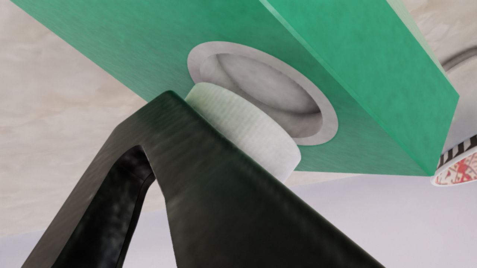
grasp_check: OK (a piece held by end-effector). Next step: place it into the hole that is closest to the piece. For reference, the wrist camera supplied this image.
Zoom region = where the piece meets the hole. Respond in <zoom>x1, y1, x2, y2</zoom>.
<zoom>180, 0, 410, 230</zoom>
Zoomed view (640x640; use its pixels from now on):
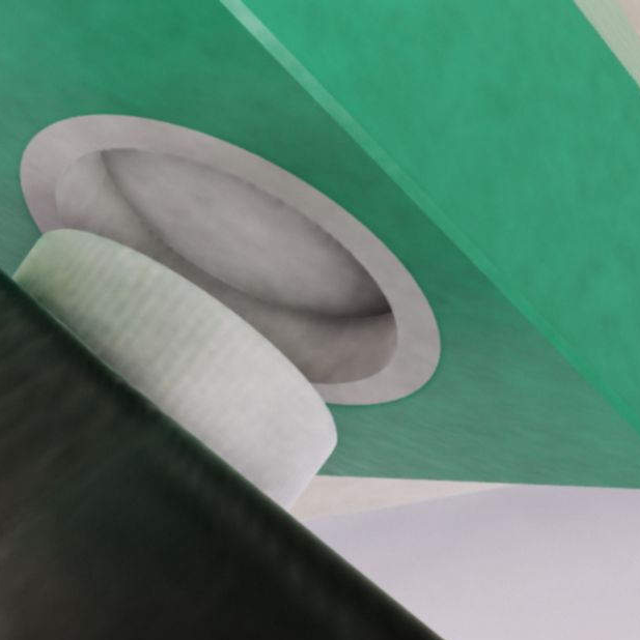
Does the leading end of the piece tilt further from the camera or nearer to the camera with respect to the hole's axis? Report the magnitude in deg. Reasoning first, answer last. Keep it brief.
Leading end at (185,345)
10 mm back along its center line: (106,455)
If it were straight, that would be at (121,461)
The difference has a component of 3.9 px further from the camera
At about 3.57 px/mm, that's 3.9 / 3.57 = 1.1 mm
Its rear end leans asin(1.1 / 10) = 6° that way, so its leading end points nearer to the camera
Answer: 6° nearer
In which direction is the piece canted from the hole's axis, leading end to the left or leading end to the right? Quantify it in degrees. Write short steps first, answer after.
Leading end at (185,345)
10 mm back along its center line: (106,455)
If it were straight, that would be at (121,461)
The difference has a component of 16.2 px to the left
At about 14.13 px/mm, that's 16.2 / 14.13 = 1.1 mm
Its rear end leans asin(1.1 / 10) = 6° that way, so its leading end points to the right
Answer: 6° right
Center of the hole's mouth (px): (219,278)
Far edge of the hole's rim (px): (185,340)
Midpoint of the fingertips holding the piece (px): (37,441)
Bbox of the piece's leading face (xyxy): [41, 226, 339, 450]
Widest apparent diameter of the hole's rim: 378 px
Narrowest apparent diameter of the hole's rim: 169 px
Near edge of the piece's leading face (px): (211,293)
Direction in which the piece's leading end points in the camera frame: [0.57, -0.79, 0.23]
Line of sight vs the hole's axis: 64°
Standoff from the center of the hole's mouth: 6.4 mm
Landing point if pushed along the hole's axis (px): (223,276)
